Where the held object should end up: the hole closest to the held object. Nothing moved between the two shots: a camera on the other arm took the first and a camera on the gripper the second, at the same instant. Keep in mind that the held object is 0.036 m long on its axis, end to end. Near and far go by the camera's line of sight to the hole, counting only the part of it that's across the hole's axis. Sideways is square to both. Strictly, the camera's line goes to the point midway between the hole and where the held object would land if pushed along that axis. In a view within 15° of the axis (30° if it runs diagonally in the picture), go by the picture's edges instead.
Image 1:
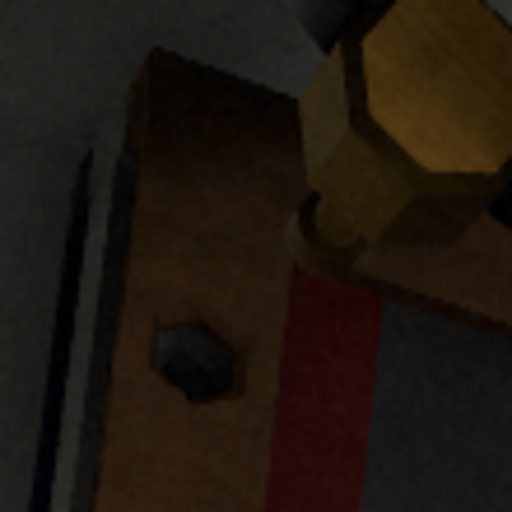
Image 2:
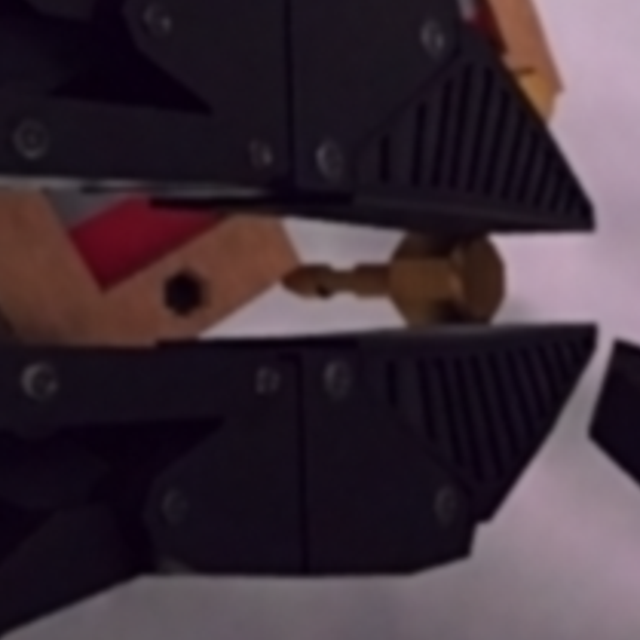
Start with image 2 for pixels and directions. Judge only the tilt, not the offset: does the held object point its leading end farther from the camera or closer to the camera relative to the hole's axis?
Closer
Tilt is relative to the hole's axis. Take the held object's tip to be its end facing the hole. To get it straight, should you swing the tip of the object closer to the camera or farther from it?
farther
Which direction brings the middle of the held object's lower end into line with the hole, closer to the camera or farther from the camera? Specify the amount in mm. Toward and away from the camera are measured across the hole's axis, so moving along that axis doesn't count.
Farther, 0.3 mm
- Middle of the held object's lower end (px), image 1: (308, 257)
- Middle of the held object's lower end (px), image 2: (284, 282)
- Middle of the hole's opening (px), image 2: (187, 295)
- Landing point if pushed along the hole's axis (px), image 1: (218, 367)
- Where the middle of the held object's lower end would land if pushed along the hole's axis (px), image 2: (185, 283)
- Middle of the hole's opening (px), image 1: (199, 354)
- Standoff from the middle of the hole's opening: 22.3 mm
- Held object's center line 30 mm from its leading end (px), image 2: (447, 279)
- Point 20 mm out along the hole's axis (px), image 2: (276, 294)
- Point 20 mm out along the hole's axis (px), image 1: (277, 255)
